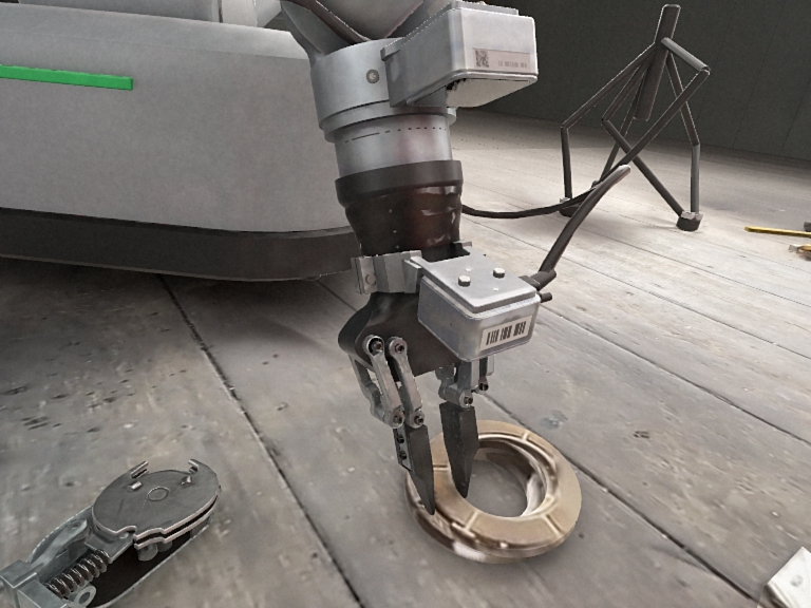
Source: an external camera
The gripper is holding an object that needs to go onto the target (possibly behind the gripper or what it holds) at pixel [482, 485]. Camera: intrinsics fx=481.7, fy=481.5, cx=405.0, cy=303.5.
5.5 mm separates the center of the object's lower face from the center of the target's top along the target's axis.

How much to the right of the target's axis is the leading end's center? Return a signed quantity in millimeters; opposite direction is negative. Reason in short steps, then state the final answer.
Leading end at (496, 483), target at (482, 485)
Gap along the axis ≈ 5.5 mm
Pushed straight on, it lands at (495, 489)
Its miss has a component of 13.6 px to the right
Scale that way ≈ 1.56 px/mm
Offset = 13.6 / 1.56 = 8.7 mm
Answer: 8.7
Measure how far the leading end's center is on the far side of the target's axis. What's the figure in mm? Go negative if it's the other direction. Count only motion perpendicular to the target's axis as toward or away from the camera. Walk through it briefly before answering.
Leading end at (496, 483), target at (482, 485)
Gap along the axis ≈ 5.5 mm
Pushed straight on, it lands at (495, 489)
Its miss has a component of 0.2 px nearer to the camera
Scale that way ≈ 1.12 px/mm
Offset = 0.2 / 1.12 = 0.2 mm
Answer: -0.2
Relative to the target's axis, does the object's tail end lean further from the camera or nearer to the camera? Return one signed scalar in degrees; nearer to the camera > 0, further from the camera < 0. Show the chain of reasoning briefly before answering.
Leading end at (496, 483)
10 mm back along its center line: (499, 472)
If it were straight, that would be at (499, 471)
The difference has a component of 0.7 px nearer to the camera
At about 1.1 px/mm, that's 0.7 / 1.1 = 0.6 mm
Its tail end leans asin(0.6 / 10) = 3° that way, so its leading end points further from the camera
Answer: 3
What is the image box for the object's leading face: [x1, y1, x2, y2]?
[418, 426, 578, 557]
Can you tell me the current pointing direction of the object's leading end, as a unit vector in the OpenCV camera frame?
[-0.05, 0.87, 0.49]
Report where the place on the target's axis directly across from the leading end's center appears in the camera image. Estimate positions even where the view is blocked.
(483, 479)
